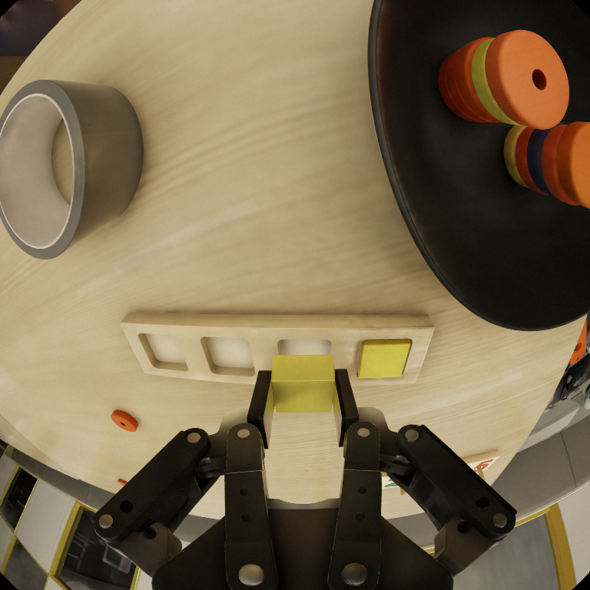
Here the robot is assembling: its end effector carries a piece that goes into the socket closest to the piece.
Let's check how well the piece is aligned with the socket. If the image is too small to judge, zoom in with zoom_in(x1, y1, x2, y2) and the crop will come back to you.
zoom_in(230, 270, 400, 440)
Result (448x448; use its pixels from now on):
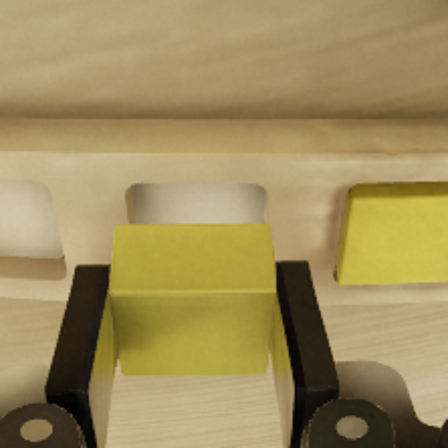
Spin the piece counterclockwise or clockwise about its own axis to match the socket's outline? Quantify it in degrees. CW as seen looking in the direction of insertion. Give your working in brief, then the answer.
Across its leading end, its midline runs from [120, 269] to [266, 268]
Matched to the socket, that would run from [120, 270] to [266, 267]
So it's rolled about 1° clockwise
=> 1 degree counterclockwise
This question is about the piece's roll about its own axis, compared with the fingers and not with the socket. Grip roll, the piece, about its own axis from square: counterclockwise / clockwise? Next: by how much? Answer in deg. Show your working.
Across its leading end, its midline runs from [120, 269] to [266, 268]
Square in the fingers, that would run from [120, 270] to [266, 267]
So it's rolled about 1° clockwise
=> 1 degree clockwise
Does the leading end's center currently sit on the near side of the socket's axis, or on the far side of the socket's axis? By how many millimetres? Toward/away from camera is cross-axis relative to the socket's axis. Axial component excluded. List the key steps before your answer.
Leading end at [193, 269], socket at [197, 238]
Gap along the axis ≈ 23.2 mm
Pushed straight in, it lands at [198, 195]
Its miss has a component of 43.0 px to the near side
Scale that way ≈ 2.97 px/mm
Offset = 43.0 / 2.97 = 14.5 mm
=> 14.5 mm to the near side
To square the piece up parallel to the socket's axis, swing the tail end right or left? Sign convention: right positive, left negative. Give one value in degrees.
-3
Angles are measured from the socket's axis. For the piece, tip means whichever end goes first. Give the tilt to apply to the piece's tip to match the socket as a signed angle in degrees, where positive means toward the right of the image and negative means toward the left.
+3°
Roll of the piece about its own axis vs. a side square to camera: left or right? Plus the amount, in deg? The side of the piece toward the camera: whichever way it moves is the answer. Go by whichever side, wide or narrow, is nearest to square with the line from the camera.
0 degrees
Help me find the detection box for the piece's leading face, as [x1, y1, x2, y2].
[114, 220, 271, 311]
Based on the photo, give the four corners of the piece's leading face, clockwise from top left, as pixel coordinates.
[114, 221], [271, 220], [261, 309], [125, 311]
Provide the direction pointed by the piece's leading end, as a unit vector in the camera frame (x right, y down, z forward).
[0.01, -0.59, 0.81]
